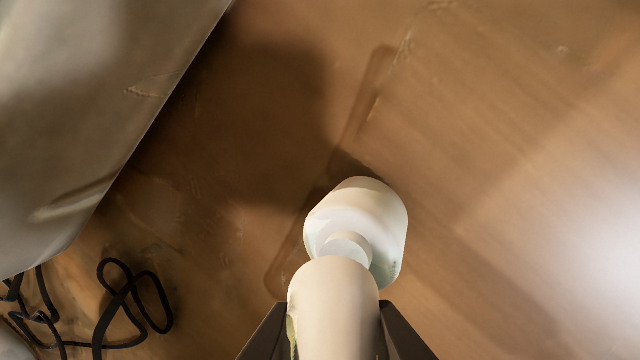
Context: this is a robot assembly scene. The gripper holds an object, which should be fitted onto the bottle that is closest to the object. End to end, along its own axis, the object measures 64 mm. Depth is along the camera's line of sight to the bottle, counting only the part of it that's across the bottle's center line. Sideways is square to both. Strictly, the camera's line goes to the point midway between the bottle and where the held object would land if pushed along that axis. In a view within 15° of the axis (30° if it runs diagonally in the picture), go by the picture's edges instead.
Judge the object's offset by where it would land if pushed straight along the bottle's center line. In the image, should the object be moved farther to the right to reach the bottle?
No
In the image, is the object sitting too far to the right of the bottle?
Yes
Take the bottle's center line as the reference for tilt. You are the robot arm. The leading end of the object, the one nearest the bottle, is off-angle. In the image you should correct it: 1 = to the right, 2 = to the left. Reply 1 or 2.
1
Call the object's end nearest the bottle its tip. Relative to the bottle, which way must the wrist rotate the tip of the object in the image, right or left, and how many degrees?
Right, 15 degrees
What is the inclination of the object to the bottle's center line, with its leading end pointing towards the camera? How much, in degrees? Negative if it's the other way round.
2
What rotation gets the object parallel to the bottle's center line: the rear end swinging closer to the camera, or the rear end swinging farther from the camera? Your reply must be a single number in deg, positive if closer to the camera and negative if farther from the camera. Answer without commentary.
2
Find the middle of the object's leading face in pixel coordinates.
(333, 292)
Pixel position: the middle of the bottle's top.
(342, 262)
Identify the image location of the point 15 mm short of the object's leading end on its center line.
(332, 330)
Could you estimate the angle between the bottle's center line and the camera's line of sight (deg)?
26
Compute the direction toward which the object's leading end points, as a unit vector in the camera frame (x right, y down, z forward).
[0.03, -0.34, 0.94]
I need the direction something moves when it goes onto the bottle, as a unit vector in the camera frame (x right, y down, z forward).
[0.26, -0.20, 0.94]
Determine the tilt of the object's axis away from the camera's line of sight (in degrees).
35
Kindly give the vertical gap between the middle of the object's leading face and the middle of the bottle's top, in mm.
14
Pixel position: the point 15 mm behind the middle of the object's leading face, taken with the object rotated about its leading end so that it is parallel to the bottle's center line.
(318, 321)
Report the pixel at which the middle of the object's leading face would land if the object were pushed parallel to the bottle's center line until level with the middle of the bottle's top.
(343, 271)
